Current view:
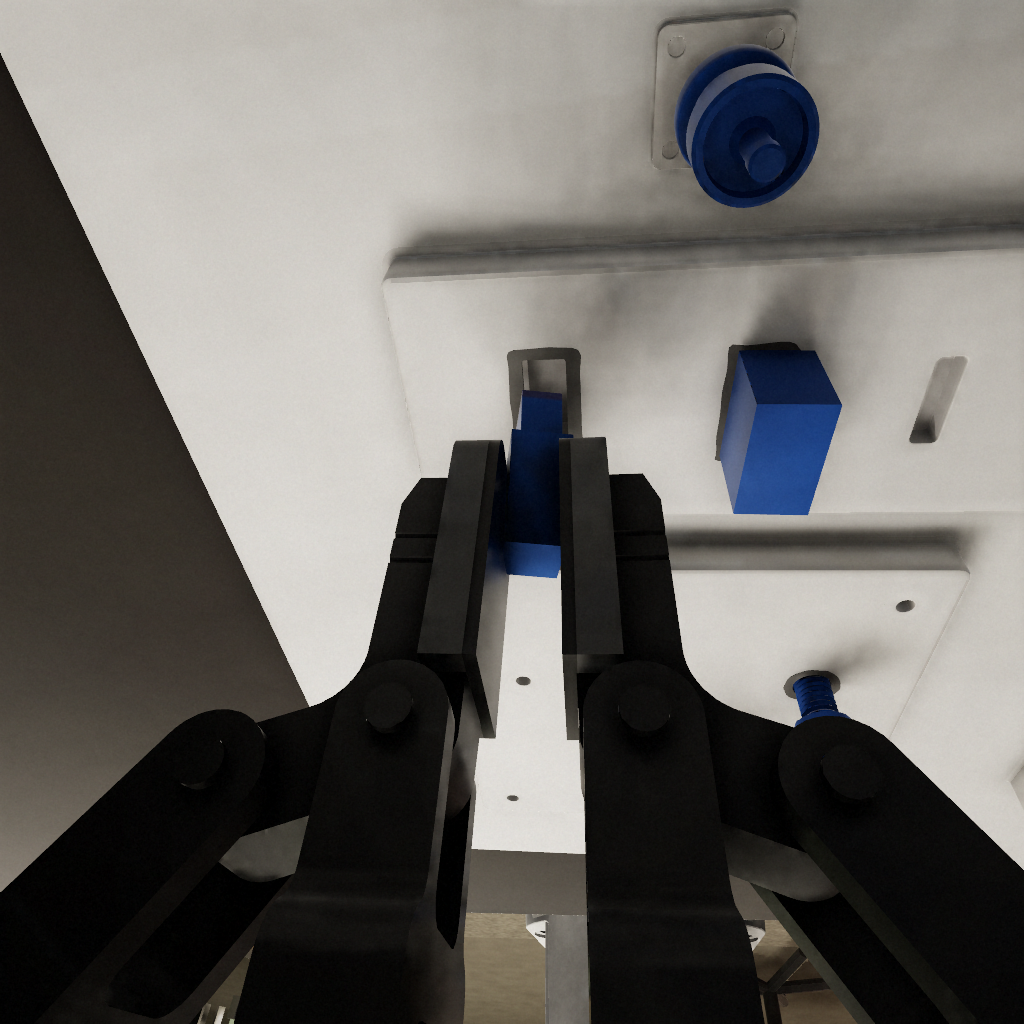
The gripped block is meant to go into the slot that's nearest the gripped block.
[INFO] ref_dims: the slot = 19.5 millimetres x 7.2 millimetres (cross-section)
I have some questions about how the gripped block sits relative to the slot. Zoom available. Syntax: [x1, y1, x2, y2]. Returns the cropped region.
[350, 310, 640, 600]
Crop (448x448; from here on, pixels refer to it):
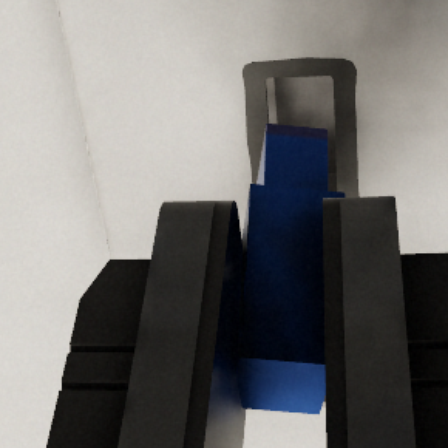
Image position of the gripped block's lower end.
[286, 183]
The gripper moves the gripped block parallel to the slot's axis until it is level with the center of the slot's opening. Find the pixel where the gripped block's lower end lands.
[288, 155]
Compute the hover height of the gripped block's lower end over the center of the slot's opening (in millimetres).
6 mm
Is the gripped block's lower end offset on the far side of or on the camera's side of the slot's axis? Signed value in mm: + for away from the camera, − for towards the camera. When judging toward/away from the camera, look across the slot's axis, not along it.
0
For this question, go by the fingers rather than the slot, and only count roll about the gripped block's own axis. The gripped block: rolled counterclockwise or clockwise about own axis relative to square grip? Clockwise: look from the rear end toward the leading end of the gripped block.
Clockwise
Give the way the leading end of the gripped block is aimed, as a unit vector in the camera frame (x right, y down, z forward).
[0.04, -0.82, 0.57]
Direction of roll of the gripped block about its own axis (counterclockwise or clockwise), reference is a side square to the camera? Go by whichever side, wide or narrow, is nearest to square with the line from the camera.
Clockwise
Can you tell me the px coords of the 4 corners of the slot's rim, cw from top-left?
[265, 77], [332, 75], [337, 222], [276, 223]
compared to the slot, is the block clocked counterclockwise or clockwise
clockwise
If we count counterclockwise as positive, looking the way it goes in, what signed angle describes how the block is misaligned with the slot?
-11°
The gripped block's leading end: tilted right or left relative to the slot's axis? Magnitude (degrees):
Left, 3°
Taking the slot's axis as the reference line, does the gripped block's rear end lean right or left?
Right
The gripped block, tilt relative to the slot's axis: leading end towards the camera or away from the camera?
Towards
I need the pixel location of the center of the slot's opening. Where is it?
[303, 153]
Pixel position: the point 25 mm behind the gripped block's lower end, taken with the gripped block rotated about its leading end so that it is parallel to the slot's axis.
[271, 338]
